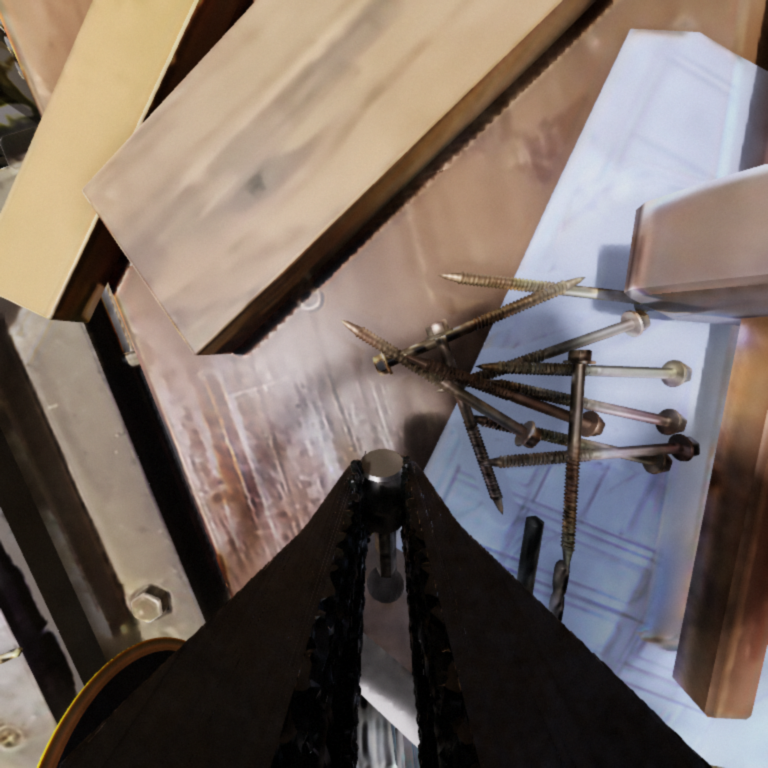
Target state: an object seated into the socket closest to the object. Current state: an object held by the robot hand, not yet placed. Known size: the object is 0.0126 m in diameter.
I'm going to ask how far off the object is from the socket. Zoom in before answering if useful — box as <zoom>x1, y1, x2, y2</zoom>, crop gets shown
<zoom>270, 420, 490, 640</zoom>
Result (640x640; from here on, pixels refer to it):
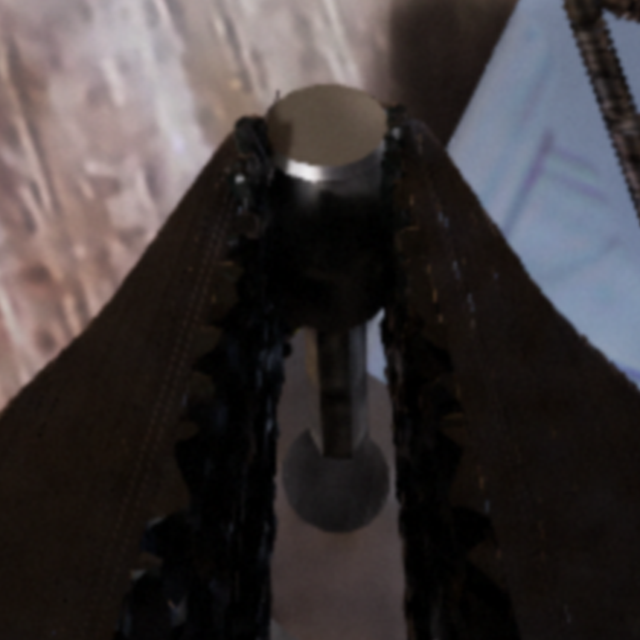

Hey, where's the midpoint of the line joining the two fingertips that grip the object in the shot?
(330, 162)

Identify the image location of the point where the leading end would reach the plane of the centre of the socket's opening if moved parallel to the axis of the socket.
(328, 503)

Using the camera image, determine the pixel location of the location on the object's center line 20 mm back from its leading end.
(334, 320)

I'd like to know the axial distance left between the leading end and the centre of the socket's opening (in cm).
1.3

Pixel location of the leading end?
(339, 437)

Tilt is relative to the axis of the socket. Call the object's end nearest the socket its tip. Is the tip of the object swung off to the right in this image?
Yes.

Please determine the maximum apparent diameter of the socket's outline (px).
113

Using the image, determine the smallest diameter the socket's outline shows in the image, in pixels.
105

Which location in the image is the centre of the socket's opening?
(335, 475)

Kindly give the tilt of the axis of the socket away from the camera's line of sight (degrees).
30

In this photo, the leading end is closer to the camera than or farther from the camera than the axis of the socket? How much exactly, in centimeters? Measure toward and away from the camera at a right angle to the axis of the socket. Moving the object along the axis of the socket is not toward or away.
0.3 cm closer

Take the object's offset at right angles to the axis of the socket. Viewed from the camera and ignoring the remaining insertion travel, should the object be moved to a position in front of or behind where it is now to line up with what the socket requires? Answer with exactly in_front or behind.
behind
